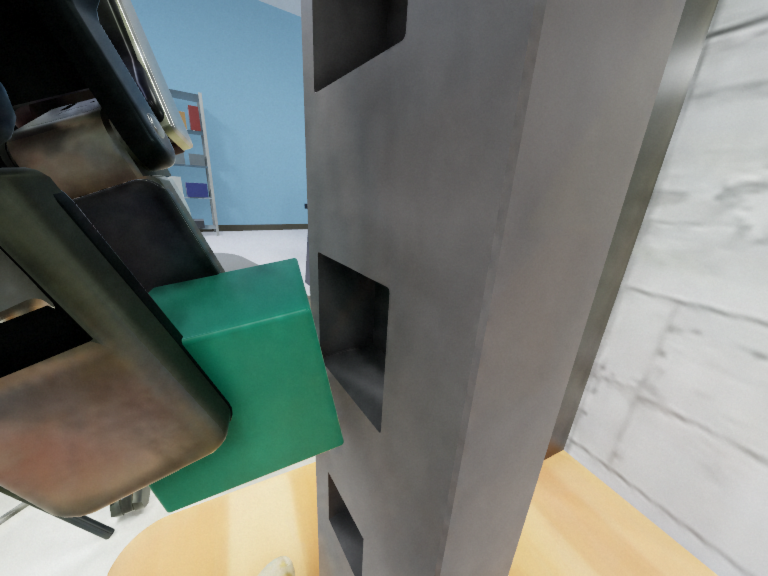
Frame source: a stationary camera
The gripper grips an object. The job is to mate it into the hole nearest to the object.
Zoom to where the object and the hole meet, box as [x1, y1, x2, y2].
[140, 196, 520, 576]
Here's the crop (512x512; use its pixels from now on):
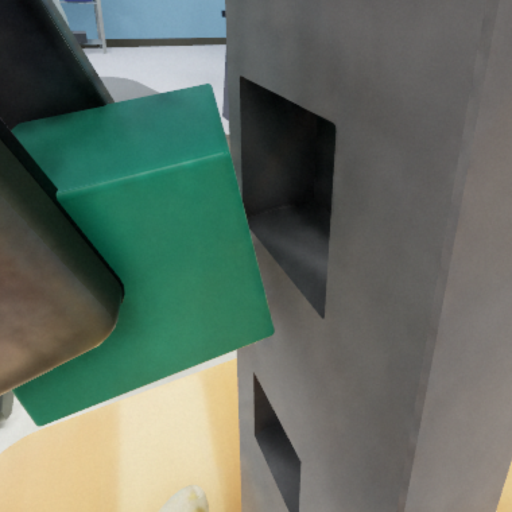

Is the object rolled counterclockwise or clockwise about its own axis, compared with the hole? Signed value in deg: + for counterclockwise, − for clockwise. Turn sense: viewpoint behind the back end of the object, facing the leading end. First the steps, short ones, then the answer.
Across its leading end, its midline runs from [218, 108] to [257, 265]
Matched to the hole, that would run from [218, 108] to [257, 266]
So it's rolled about 0°
Final answer: 0

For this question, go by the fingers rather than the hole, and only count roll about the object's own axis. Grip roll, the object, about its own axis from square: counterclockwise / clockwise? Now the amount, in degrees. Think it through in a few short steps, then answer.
Across its leading end, its midline runs from [218, 108] to [257, 265]
Square in the fingers, that would run from [218, 107] to [258, 267]
So it's rolled about 1° clockwise
Final answer: Clockwise, 1°

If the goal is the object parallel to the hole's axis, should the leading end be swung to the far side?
Yes

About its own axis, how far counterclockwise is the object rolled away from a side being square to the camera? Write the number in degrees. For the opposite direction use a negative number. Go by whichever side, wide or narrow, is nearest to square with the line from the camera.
-32

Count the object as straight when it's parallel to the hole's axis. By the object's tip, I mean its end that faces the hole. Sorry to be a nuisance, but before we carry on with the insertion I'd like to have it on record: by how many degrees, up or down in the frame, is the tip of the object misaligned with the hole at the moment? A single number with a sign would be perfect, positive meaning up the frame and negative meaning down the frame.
+2°
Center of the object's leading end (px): [240, 194]
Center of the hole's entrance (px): [277, 184]
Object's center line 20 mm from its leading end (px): [100, 235]
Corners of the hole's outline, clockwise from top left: [239, 74], [336, 124], [324, 321], [242, 219]
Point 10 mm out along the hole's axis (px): [218, 199]
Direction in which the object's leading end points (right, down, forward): [0.93, -0.24, 0.26]
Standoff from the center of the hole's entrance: 6.6 mm
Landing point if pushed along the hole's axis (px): [278, 185]
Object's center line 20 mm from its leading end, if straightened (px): [91, 232]
